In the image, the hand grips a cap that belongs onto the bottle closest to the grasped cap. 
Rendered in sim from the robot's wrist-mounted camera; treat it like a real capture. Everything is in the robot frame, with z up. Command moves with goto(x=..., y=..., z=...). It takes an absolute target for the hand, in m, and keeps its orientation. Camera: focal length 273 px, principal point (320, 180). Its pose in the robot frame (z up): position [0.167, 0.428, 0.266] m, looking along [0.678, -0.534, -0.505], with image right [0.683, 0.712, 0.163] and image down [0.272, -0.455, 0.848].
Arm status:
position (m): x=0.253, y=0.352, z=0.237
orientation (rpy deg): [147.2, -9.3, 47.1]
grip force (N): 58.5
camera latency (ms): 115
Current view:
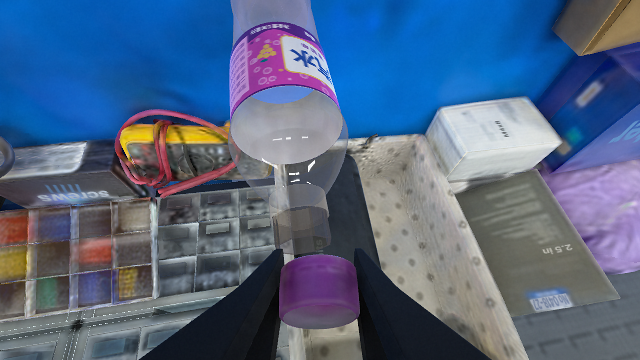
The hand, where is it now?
x=0.253, y=0.352, z=0.237

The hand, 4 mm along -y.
goto(x=0.253, y=0.348, z=0.237)
